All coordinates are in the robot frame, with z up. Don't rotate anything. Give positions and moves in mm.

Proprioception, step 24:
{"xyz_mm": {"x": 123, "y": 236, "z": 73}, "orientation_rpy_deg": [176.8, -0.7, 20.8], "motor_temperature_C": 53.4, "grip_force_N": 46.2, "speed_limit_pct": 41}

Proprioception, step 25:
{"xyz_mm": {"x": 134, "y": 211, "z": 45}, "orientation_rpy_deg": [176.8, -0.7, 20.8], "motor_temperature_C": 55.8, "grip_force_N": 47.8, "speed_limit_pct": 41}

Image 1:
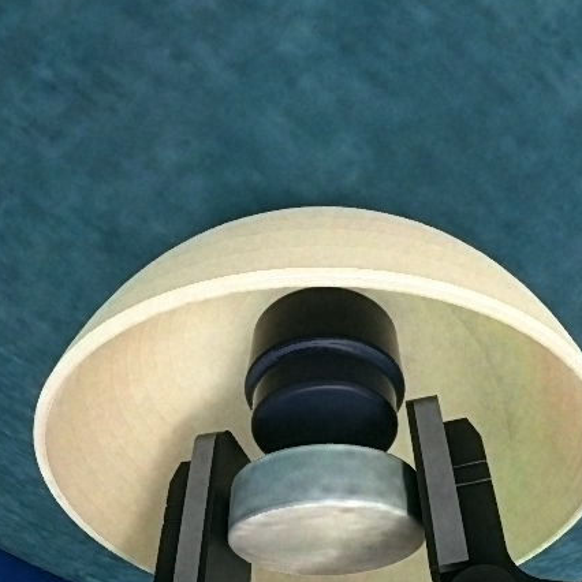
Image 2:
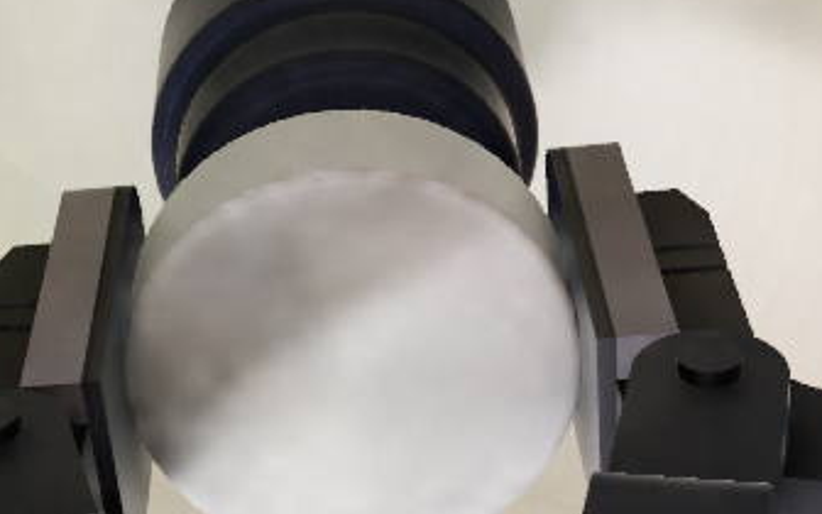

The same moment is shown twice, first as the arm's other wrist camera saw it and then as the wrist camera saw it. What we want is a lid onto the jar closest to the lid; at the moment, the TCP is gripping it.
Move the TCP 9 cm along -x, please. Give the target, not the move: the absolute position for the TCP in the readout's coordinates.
{"x": 44, "y": 211, "z": 45}
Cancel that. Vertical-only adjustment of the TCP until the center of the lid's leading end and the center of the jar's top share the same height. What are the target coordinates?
{"x": 134, "y": 211, "z": 30}
